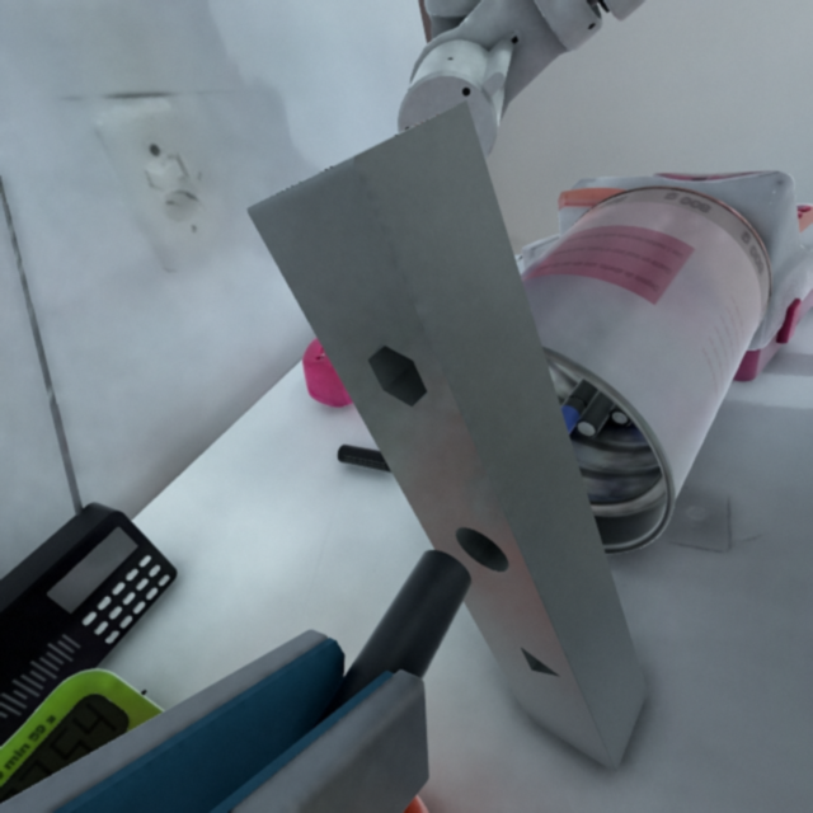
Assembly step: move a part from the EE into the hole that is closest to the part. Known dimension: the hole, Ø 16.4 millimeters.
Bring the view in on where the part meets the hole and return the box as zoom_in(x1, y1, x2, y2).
zoom_in(260, 450, 560, 750)
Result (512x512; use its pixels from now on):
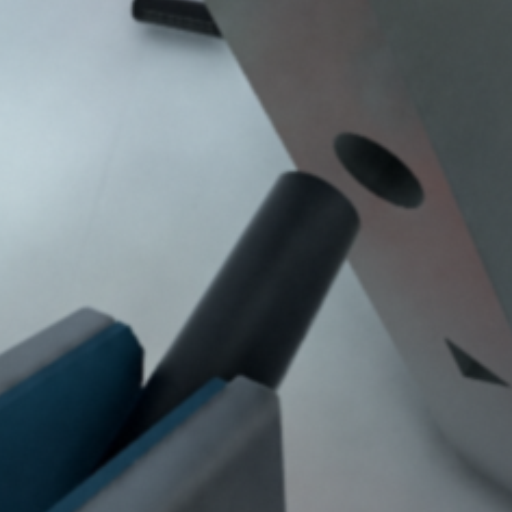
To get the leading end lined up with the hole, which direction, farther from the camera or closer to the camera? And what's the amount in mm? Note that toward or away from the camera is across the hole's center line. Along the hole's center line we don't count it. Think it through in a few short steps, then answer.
Leading end at (322, 195), hole at (377, 170)
Gap along the axis ≈ 10.4 mm
Pushed straight in, it lands at (360, 143)
Its miss has a component of 11.6 px closer to the camera
Scale that way ≈ 2.72 px/mm
Offset = 11.6 / 2.72 = 4.3 mm
Answer: farther, 4.3 mm
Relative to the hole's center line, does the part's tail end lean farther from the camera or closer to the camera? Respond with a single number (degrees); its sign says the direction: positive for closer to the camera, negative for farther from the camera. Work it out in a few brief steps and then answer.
If it were straight, the part would be seen about 69° from end-on
It's seen about 62° from end-on
Its tail end leans 69 - 62 = 7° closer to the camera, so its leading end points farther from the camera
Answer: 7
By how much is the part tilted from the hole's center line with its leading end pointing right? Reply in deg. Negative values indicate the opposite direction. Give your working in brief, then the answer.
Leading end at (322, 195)
20 mm back along its center line: (254, 314)
If it were straight, that would be at (239, 310)
The difference has a component of 14.8 px right
At about 7.83 px/mm, that's 14.8 / 7.83 = 1.9 mm
Its tail end leans asin(1.9 / 20) = 5° that way, so its leading end points left
Answer: -5
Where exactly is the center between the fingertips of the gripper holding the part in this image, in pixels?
(174, 424)
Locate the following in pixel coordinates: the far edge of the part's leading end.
(311, 214)
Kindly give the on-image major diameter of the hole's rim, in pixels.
110 px
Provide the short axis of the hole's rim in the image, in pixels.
44 px
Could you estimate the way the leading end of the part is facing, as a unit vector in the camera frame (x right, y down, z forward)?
[0.51, -0.57, 0.65]
